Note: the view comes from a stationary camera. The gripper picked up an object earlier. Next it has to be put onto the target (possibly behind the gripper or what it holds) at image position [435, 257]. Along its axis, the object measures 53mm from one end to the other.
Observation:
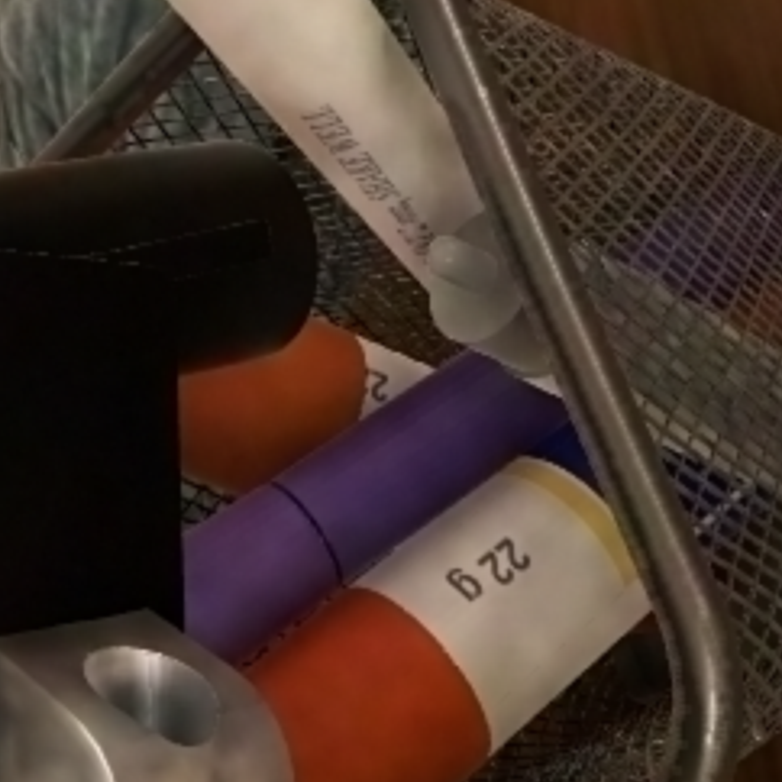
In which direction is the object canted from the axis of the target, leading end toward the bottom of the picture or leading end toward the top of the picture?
up

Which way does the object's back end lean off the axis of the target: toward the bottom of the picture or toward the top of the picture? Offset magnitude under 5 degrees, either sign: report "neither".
down

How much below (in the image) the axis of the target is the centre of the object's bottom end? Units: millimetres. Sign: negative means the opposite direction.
-0.1

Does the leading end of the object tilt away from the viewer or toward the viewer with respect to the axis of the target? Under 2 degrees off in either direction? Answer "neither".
away

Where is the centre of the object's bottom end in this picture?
(239, 250)

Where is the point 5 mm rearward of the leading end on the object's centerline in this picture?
(195, 258)

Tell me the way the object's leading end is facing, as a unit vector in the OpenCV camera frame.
[0.68, -0.21, 0.70]

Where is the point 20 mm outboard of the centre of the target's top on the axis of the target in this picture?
(281, 253)

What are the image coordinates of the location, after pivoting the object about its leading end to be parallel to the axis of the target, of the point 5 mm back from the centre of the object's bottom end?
(192, 249)

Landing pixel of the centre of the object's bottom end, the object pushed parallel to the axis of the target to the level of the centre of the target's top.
(436, 255)
